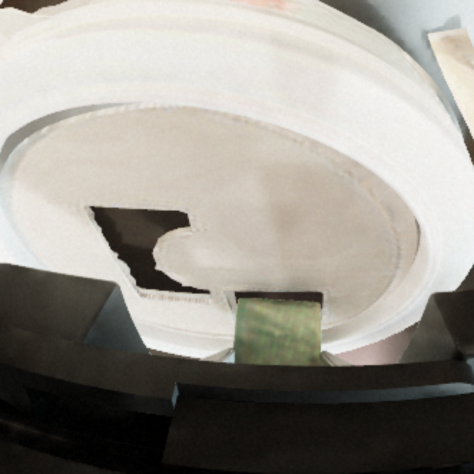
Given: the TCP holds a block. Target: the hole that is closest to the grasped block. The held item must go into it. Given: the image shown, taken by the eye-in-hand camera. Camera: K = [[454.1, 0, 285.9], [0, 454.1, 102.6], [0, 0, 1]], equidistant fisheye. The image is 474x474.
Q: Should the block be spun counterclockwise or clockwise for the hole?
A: Counterclockwise

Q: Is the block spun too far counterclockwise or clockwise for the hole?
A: Clockwise

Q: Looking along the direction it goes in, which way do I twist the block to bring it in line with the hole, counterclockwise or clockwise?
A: Twist it 7.1° counterclockwise.

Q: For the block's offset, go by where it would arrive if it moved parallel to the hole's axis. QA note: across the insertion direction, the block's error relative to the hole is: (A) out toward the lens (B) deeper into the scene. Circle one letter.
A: A
